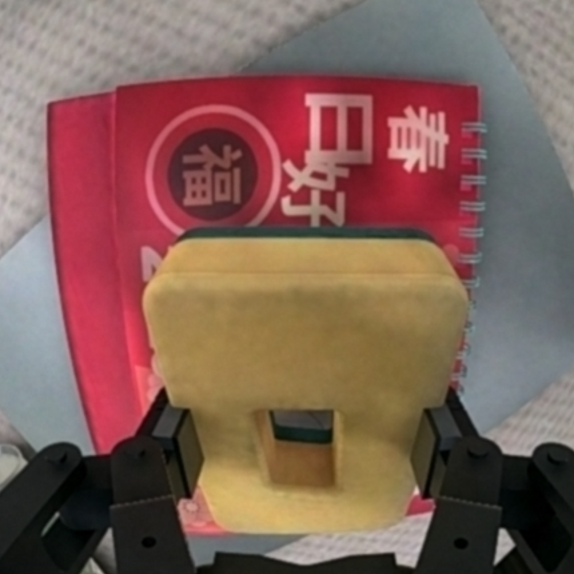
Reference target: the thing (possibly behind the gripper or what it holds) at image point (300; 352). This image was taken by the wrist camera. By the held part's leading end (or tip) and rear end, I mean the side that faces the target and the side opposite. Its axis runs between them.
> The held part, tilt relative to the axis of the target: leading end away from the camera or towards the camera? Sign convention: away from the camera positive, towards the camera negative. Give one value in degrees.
-14
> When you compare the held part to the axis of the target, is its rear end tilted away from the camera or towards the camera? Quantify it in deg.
Away, 14°
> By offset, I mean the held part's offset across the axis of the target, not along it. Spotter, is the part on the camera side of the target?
Yes
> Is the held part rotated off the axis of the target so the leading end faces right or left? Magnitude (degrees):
Right, 8°
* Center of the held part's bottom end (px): (305, 386)
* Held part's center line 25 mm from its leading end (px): (305, 446)
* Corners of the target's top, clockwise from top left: (110, 81), (478, 86), (432, 516), (166, 532)
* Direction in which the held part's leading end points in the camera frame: [0.00, -0.46, 0.89]
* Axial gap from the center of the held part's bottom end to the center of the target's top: 30 mm
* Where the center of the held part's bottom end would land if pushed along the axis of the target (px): (298, 348)
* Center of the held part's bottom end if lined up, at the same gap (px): (307, 390)
